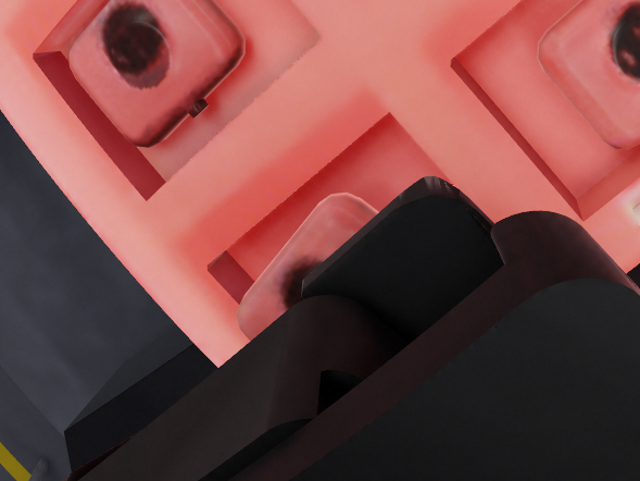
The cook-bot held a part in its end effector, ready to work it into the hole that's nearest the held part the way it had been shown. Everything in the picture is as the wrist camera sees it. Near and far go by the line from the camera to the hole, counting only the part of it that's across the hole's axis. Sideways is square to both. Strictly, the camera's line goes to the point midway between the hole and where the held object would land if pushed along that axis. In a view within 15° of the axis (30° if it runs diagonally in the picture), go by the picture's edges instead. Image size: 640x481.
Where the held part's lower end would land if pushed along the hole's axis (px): (349, 277)
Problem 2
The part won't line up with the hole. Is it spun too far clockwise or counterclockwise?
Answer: It's spun 10° too far counterclockwise.
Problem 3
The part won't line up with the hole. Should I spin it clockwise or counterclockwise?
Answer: Spin it 10° clockwise.
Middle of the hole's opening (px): (358, 270)
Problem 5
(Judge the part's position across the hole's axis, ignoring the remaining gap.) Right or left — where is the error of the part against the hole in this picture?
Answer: Left
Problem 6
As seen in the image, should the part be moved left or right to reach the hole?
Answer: Right
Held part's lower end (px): (343, 293)
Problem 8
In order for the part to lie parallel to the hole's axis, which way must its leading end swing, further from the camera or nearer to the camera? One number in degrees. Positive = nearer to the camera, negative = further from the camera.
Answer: 5
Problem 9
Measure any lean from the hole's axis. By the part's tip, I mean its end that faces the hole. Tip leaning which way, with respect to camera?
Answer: Away from the camera.
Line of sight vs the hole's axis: 26°
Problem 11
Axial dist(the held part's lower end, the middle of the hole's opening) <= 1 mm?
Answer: No
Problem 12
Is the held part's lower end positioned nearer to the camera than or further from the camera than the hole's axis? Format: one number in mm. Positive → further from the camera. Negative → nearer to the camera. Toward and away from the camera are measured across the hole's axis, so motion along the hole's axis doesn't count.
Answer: 2.8
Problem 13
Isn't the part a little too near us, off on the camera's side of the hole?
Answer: No
